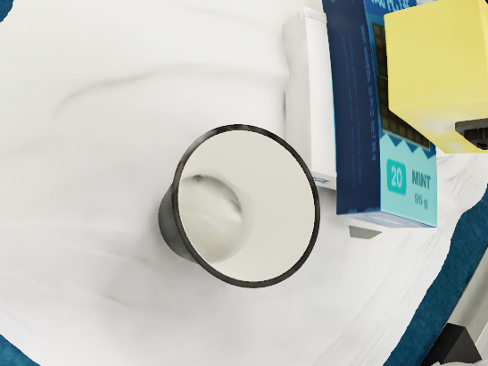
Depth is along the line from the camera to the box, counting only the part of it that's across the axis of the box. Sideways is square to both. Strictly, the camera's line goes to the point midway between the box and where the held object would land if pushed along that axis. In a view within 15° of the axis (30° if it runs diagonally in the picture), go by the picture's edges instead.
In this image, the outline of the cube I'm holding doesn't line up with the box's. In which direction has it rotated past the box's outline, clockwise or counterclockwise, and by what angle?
Clockwise, 6°.
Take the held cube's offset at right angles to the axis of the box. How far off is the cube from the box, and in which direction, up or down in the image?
4 mm down
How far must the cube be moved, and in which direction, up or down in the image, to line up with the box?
4 mm up
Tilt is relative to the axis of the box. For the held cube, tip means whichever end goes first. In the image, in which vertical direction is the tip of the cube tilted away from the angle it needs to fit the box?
Up
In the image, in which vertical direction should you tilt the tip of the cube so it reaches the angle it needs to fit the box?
Down
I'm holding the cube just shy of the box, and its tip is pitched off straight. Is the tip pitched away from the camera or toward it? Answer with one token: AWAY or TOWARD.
TOWARD
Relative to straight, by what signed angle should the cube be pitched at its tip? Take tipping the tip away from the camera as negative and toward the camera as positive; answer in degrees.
-12°
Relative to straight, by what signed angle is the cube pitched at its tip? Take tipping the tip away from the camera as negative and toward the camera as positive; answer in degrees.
+12°
